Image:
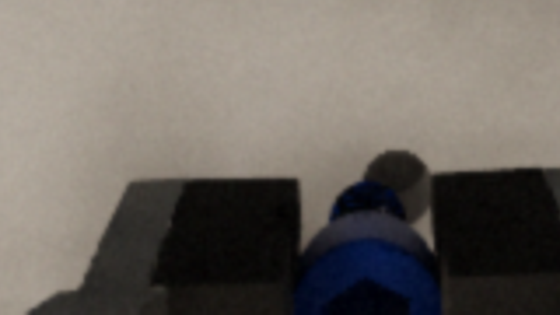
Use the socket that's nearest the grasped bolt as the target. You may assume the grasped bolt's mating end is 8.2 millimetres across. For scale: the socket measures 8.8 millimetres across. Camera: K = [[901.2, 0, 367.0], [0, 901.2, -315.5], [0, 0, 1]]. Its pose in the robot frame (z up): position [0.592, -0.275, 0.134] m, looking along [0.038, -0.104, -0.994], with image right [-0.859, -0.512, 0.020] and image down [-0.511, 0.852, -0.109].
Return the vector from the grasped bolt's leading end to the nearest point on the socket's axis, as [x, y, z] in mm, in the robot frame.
[-5.6, 1.4, 0.0]

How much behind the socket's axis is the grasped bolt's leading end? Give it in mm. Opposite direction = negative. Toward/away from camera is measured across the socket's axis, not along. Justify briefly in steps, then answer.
Leading end at (367, 222), socket at (397, 188)
Gap along the axis ≈ 17.6 mm
Pushed straight in, it lands at (364, 154)
Its miss has a component of 36.9 px toward the viewer
Scale that way ≈ 8.37 px/mm
Offset = 36.9 / 8.37 = 4.4 mm
Answer: -4.4

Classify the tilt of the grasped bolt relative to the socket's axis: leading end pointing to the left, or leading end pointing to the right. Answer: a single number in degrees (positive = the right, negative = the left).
0

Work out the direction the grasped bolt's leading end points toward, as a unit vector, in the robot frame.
[-0.10, 0.13, -0.99]

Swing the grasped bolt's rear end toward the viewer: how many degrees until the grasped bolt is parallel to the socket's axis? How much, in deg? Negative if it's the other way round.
-9

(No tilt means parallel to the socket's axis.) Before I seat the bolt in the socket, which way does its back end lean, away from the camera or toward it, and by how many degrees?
Toward the camera, by 9 degrees.

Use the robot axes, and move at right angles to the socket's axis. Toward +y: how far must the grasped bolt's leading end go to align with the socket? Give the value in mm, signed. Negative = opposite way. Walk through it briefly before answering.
Move to the right ≈ 3.8 mm, along [-0.81, -0.58, 0.00]
Move away from the viewer ≈ 4.4 mm, along [-0.58, 0.81, 0.00]
y: 3.8 × -0.58 + 4.4 × 0.81 = 1.4 mm
Answer: 1.4

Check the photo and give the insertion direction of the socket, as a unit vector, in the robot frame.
[0.00, 0.00, -1.00]

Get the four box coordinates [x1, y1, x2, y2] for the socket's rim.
[362, 150, 432, 225]

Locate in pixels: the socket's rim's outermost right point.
(433, 184)

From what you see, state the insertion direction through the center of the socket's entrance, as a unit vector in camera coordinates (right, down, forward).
[-0.02, 0.11, 0.99]

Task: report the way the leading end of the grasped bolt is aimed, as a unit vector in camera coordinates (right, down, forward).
[0.00, 0.27, 0.96]
